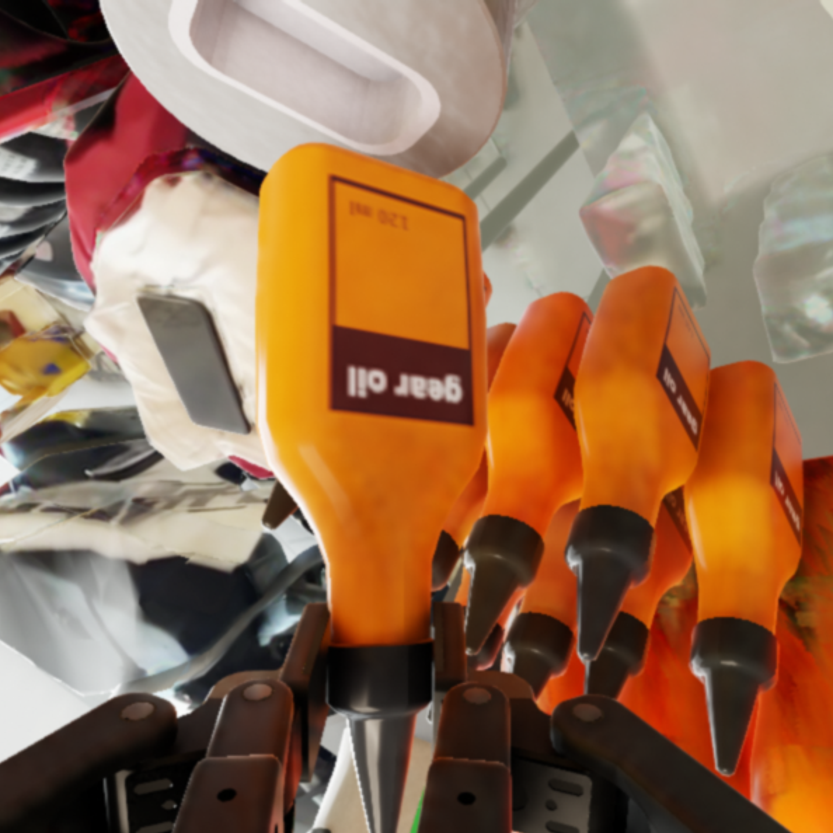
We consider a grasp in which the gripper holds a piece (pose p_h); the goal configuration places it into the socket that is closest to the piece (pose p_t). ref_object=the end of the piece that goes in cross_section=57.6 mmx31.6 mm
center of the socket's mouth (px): (310, 73)
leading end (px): (373, 191)
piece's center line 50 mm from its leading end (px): (376, 370)
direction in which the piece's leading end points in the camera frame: [-0.04, -0.98, 0.20]
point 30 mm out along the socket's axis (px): (289, 175)
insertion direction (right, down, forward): [0.13, -0.96, 0.23]

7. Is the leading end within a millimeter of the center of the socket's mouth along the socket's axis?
no
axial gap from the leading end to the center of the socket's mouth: 23 mm
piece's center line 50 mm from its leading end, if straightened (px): (342, 366)
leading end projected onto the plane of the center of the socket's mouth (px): (385, 119)

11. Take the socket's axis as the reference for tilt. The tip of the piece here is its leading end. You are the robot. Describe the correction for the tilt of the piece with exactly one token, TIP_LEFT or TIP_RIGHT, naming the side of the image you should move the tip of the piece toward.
TIP_RIGHT

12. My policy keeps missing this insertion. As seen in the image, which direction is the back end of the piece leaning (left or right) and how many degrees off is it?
Right, 9.6 degrees

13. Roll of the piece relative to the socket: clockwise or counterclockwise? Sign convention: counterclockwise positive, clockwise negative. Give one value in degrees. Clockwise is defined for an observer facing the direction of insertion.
1.2

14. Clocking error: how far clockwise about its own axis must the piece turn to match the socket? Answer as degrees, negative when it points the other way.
1.2

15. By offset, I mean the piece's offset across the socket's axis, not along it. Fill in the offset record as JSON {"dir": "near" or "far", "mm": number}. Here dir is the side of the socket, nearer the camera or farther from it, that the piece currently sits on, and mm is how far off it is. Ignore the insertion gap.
{"dir": "far", "mm": 8}

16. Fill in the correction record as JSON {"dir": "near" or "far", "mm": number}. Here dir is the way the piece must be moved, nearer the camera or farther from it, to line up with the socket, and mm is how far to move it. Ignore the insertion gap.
{"dir": "near", "mm": 8}

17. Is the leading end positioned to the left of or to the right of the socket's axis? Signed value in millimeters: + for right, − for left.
21

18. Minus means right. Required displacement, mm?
21 mm

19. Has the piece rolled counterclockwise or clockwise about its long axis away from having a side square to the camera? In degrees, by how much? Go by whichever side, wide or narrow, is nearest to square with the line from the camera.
clockwise, 26.6 deg
